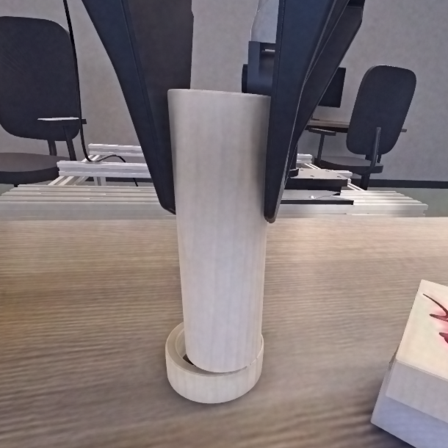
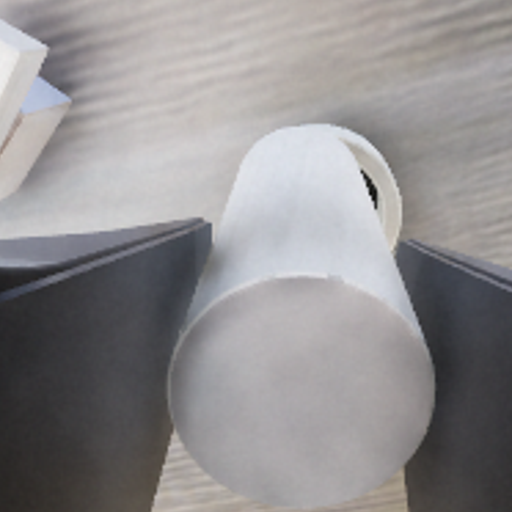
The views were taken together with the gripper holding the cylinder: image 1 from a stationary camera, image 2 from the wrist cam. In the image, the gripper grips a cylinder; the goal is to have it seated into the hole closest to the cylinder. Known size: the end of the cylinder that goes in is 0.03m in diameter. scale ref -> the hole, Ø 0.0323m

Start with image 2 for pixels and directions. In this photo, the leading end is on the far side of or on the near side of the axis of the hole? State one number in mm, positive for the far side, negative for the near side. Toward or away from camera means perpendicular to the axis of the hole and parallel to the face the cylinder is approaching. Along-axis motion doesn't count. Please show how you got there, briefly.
Image 2: leading end at (299,188), hole at (317,217)
Image 1: leading end at (223,345), hole at (215,339)
Let g be the gap along the axis, d the offset away from image 2's camera, and s the offset to the right in image 2
s ≈ -4.4 mm
In image 2 it looks -7.0 mm out along the axis: 0.29 g + 0.96 d + 0.04 s = -7.0
In image 1 it looks -2.4 mm out along the axis: 0.77 g + 0.63 d + 0.09 s = -2.4
Solving: g = 4.3 mm, d = -8.4 mm
Final answer: -8.4

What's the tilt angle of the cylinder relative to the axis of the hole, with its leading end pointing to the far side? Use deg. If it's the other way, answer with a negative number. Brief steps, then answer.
If it were straight, the cylinder would be seen about 14° from end-on
It's seen about 15° from end-on
Its back end leans 15 - 14 = 1° to the far side, so its leading end points to the near side
Final answer: -1

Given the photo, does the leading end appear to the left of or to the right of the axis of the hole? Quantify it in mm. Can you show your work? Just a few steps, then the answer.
Leading end at (299,188), hole at (317,217)
Gap along the axis ≈ 4.3 mm
Pushed straight in, it lands at (300,183)
Its miss has a component of 17.8 px left
Scale that way ≈ 4.05 px/mm
Offset = 17.8 / 4.05 = 4.4 mm
Final answer: 4.4 mm left

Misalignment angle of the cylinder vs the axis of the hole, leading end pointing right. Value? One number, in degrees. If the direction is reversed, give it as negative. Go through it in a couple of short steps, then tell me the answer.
Leading end at (299,188)
50 mm back along its center line: (299,264)
If it were straight, that would be at (294,261)
The difference has a component of 5.4 px right
At about 5.93 px/mm, that's 5.4 / 5.93 = 0.9 mm
Its back end leans asin(0.9 / 50) = 1° that way, so its leading end points left
Final answer: -1
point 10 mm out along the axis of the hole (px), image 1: (216,321)
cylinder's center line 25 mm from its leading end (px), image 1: (223,292)
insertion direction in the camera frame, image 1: [-0.08, 0.89, 0.44]
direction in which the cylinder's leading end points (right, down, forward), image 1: [-0.06, 0.90, 0.43]
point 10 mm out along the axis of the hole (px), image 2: (317,229)
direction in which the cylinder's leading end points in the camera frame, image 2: [0.00, -0.27, 0.96]
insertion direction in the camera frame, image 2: [0.02, -0.26, 0.96]
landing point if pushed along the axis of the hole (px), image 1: (223,353)
